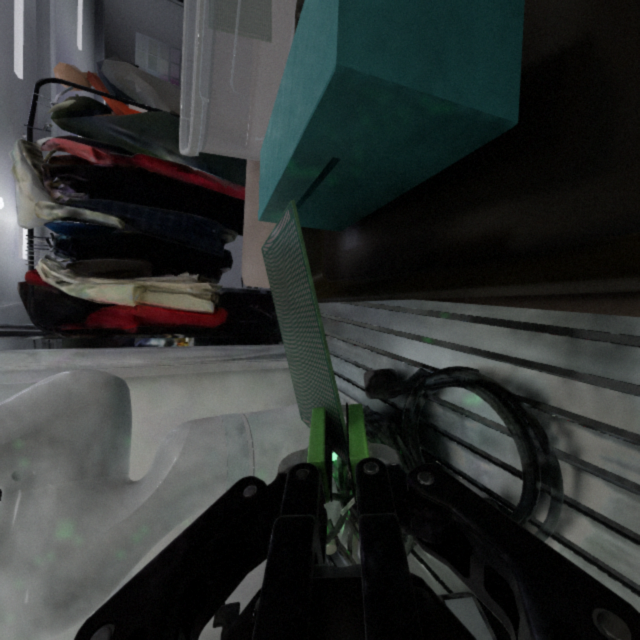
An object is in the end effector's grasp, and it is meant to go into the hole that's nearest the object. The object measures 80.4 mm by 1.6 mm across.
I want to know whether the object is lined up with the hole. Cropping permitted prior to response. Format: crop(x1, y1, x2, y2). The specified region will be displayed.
crop(100, 90, 480, 470)
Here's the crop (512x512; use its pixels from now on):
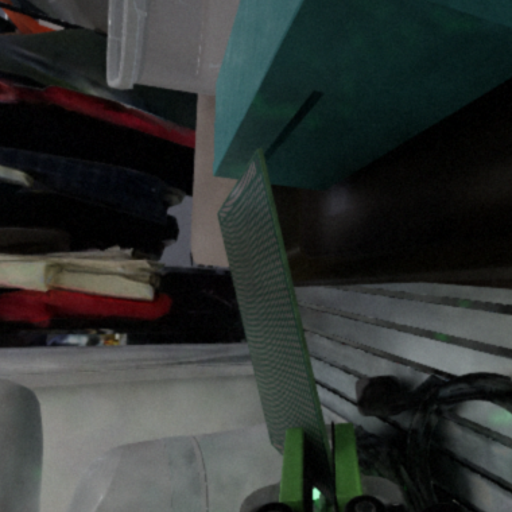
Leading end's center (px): (234, 187)
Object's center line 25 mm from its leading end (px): (248, 248)
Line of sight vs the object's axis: 75°
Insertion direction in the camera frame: [0.04, -1.00, -0.03]
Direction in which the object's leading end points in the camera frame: [-0.22, -0.97, -0.05]
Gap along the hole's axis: 21.5 mm
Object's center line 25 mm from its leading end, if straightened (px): (232, 249)
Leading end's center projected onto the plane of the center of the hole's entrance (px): (236, 134)
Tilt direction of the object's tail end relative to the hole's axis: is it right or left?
Right
